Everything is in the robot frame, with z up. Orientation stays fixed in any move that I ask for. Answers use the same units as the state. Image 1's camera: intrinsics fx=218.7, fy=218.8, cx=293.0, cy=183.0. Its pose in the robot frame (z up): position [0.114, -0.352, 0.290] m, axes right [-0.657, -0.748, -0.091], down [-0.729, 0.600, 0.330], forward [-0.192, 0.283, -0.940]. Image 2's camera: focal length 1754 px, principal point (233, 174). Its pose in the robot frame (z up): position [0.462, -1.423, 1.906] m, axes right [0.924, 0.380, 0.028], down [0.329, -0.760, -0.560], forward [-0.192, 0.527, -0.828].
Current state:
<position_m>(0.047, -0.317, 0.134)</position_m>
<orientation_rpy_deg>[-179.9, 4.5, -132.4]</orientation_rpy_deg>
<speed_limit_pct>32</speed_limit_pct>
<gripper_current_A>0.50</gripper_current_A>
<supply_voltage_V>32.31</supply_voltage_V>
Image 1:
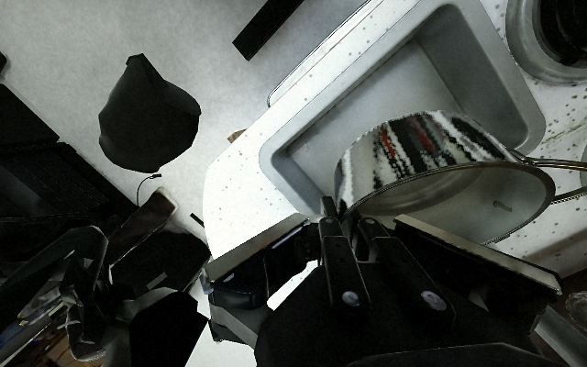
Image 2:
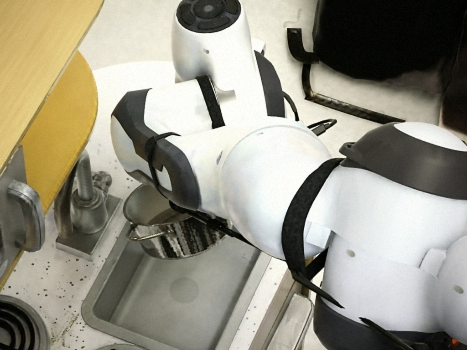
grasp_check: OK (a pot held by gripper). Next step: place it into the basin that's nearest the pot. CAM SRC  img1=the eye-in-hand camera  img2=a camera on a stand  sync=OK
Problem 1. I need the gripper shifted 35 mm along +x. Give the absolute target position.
(0.082, -0.317, 0.134)
